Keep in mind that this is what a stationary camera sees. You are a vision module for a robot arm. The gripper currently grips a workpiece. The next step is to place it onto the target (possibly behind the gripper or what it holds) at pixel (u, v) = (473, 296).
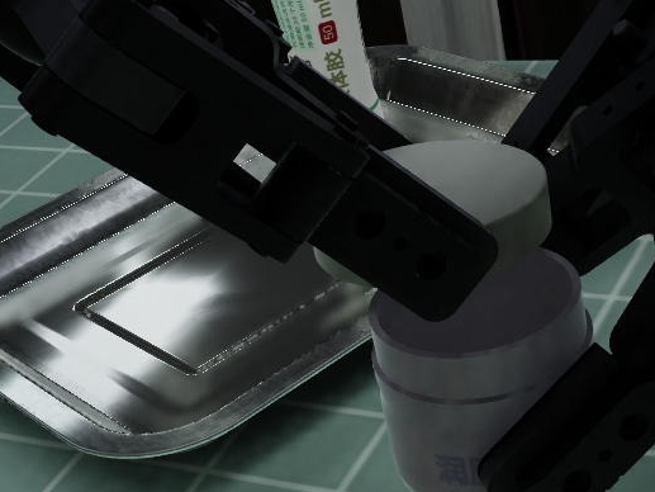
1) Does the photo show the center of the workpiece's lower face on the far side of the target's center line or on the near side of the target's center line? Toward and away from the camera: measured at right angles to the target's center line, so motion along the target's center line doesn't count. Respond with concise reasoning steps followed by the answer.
Lower end at [432, 233], target at [473, 296]
Gap along the axis ≈ 4.3 mm
Pushed straight on, it lands at [435, 250]
Its miss has a component of 51.9 px to the far side
Scale that way ≈ 2.37 px/mm
Offset = 51.9 / 2.37 = 21.9 mm
Answer: far side
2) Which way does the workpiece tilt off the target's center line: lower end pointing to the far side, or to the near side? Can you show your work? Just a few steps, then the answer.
Lower end at [432, 233]
10 mm back along its center line: [426, 192]
If it were straight, that would be at [424, 194]
The difference has a component of 1.7 px to the far side
At about 2.15 px/mm, that's 1.7 / 2.15 = 0.8 mm
Its top leans asin(0.8 / 10) = 5° that way, so its lower end points to the near side
Answer: near side
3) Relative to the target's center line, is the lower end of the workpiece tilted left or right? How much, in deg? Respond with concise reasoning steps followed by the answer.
Lower end at [432, 233]
10 mm back along its center line: [426, 192]
If it were straight, that would be at [424, 194]
The difference has a component of 2.1 px right
At about 4.59 px/mm, that's 2.1 / 4.59 = 0.5 mm
Its top leans asin(0.5 / 10) = 3° that way, so its lower end points left
Answer: left, 3°
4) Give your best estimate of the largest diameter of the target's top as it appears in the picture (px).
215 px
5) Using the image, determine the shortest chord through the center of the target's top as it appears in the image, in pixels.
113 px
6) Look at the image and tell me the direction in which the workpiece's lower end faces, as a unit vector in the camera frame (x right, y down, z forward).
[0.15, 0.89, 0.44]
